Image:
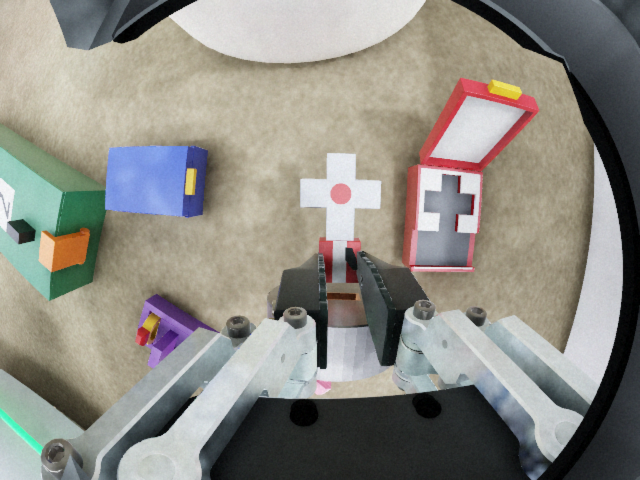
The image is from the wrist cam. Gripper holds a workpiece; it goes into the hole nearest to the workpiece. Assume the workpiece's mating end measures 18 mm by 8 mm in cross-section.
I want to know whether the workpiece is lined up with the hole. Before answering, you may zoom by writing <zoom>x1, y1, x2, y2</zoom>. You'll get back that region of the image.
<zoom>210, 130, 420, 340</zoom>
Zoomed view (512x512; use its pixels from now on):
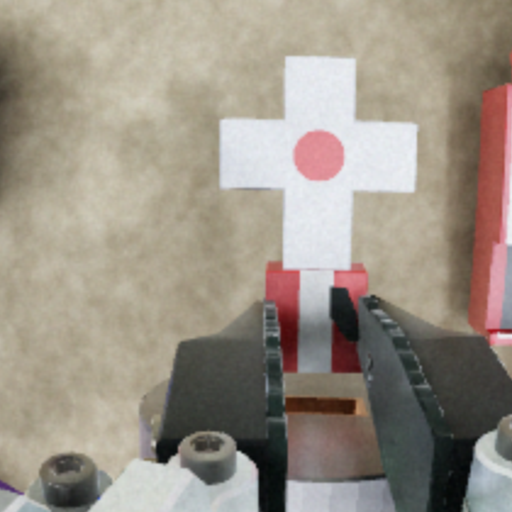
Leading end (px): (313, 365)
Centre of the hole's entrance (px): (309, 405)
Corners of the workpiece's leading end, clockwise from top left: (265, 356), (358, 357), (363, 373), (264, 372)
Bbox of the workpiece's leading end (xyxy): [264, 356, 363, 373]
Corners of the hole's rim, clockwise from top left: (261, 395), (356, 398), (360, 414), (259, 411)
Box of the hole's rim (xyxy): [259, 395, 360, 414]
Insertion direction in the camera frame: [-0.04, 0.99, 0.16]
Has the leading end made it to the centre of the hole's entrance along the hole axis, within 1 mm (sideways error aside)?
No
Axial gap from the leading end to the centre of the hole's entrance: 8.1 mm
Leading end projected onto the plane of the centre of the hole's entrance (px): (311, 405)
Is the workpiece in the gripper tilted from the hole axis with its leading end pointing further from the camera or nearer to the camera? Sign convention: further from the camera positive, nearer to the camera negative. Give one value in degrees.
5
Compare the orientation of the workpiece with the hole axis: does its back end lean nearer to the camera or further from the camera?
Nearer
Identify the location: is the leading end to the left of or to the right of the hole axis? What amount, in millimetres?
Right, 0.3 mm
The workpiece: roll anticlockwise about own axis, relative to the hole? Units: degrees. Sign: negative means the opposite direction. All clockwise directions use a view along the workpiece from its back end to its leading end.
0
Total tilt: 5°
